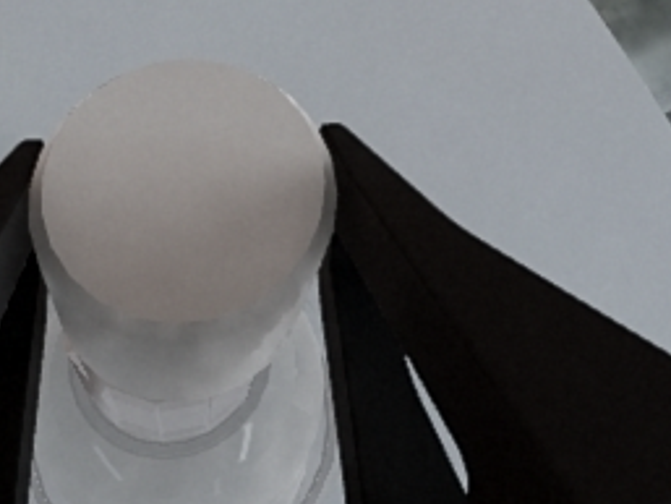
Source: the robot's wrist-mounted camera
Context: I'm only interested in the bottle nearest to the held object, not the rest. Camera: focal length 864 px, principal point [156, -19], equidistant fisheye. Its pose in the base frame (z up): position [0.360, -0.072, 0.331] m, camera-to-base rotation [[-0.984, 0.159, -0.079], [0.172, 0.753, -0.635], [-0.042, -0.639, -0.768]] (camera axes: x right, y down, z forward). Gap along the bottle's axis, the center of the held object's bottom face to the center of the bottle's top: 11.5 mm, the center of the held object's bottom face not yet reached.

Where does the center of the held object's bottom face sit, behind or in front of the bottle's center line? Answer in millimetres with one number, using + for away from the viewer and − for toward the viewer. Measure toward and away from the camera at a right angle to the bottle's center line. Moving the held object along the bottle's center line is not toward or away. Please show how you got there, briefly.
Leading end at [181, 273], bottle at [164, 310]
Gap along the axis ≈ 11.5 mm
Pushed straight on, it lands at [182, 299]
Its miss has a component of 10.0 px away from the viewer
Scale that way ≈ 6.06 px/mm
Offset = 10.0 / 6.06 = 1.7 mm
Final answer: 1.7
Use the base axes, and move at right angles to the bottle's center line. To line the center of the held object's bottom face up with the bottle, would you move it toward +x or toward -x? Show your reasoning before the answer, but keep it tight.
Move to the right ≈ -2.9 mm, along [-0.99, 0.11, 0.00]
Move away from the viewer ≈ -1.7 mm, along [-0.11, -0.99, 0.00]
x: -2.9 × -0.99 + -1.7 × -0.11 = 3.1 mm
Final answer: +x
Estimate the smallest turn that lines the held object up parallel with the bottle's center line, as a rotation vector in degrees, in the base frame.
[0, 1, 0]
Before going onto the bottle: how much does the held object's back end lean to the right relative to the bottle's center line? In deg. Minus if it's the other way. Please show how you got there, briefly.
Leading end at [181, 273]
20 mm back along its center line: [182, 217]
If it were straight, that would be at [178, 217]
The difference has a component of 3.7 px to the right
At about 8.24 px/mm, that's 3.7 / 8.24 = 0.4 mm
Its back end leans asin(0.4 / 20) = 1° that way, so its leading end points to the left
Final answer: 1
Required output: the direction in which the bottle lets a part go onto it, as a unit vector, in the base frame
[0.00, 0.00, -1.00]
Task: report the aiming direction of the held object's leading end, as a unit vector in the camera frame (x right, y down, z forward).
[0.02, 0.64, 0.77]
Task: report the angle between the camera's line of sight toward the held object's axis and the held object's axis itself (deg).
20
